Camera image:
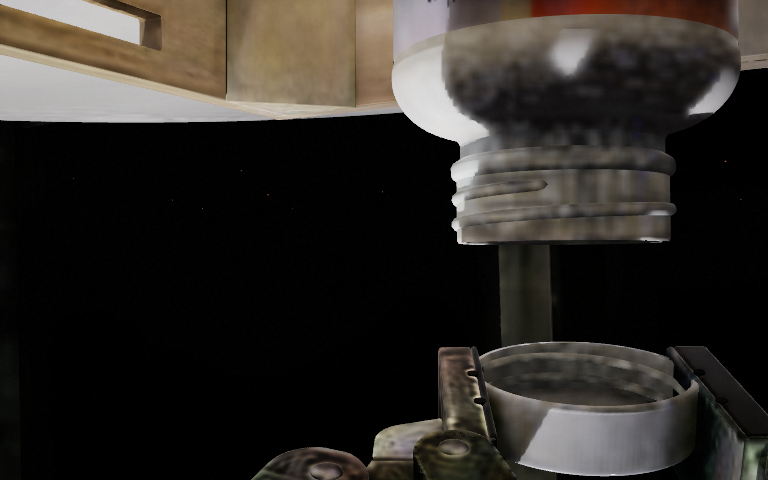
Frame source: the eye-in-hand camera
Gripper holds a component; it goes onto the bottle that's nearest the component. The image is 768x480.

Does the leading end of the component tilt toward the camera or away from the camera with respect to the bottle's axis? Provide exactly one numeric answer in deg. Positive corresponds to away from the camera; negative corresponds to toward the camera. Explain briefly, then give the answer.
Leading end at (581, 370)
10 mm back along its center line: (580, 423)
If it were straight, that would be at (582, 426)
The difference has a component of 1.8 px away from the camera
At about 1.02 px/mm, that's 1.8 / 1.02 = 1.8 mm
Its rear end leans asin(1.8 / 10) = 10° that way, so its leading end points toward the camera
Answer: -10
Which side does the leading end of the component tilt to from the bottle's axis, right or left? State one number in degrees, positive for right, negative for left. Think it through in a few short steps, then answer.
Leading end at (581, 370)
10 mm back along its center line: (580, 423)
If it were straight, that would be at (582, 426)
The difference has a component of 1.9 px left
At about 5.7 px/mm, that's 1.9 / 5.7 = 0.3 mm
Its rear end leans asin(0.3 / 10) = 2° that way, so its leading end points right
Answer: 2
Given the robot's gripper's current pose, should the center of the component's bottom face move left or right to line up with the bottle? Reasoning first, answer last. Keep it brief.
Leading end at (581, 370), bottle at (561, 242)
Gap along the axis ≈ 22.7 mm
Pushed straight on, it lands at (579, 244)
Its miss has a component of 18.4 px right
Scale that way ≈ 5.9 px/mm
Offset = 18.4 / 5.9 = 3.1 mm
Answer: Left
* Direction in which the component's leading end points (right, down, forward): [-0.01, -0.99, -0.15]
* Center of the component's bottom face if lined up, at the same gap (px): (563, 379)
